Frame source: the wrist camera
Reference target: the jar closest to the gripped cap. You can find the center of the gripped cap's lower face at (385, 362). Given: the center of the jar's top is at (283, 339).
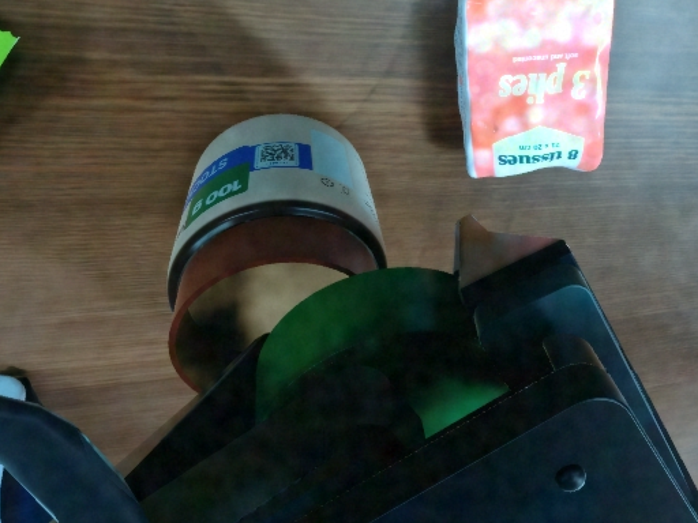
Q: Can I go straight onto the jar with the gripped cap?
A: Not yet. Move the gripped cap 26.8 mm left and 1.0 mm to the near side. Then slide it straight on.
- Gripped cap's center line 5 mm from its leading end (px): (388, 377)
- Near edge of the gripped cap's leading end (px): (382, 268)
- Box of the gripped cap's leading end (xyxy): [256, 266, 502, 441]
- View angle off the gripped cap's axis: 51 deg
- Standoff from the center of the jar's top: 12.9 mm
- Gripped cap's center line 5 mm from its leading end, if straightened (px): (388, 377)
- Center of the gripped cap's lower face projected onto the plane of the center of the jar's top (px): (378, 326)
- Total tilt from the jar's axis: 0 deg
